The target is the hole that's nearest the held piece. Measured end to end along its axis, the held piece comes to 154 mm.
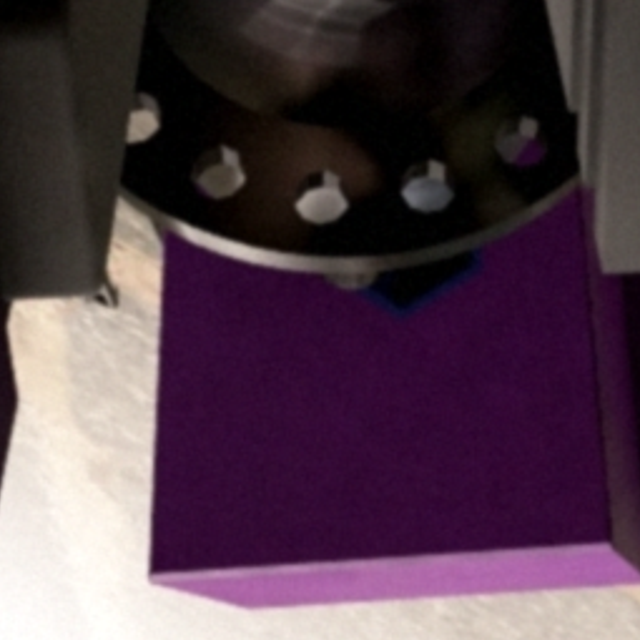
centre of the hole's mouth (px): (405, 226)
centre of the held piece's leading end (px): (352, 250)
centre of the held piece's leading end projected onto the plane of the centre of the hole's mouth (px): (377, 276)

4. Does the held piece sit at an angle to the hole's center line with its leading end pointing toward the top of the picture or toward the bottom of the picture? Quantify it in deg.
6.1° down

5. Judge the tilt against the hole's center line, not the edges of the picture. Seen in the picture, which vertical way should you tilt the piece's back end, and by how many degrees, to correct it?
Down, 6.1°

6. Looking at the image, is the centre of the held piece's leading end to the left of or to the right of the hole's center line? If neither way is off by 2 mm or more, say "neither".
left

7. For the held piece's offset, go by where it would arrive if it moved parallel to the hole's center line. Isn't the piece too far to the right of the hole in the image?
No

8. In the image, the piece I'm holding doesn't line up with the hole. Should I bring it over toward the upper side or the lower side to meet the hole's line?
upper

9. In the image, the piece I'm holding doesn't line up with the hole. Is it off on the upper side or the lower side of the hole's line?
lower

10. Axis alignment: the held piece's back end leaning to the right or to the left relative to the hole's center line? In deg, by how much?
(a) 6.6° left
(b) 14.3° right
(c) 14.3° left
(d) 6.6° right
b
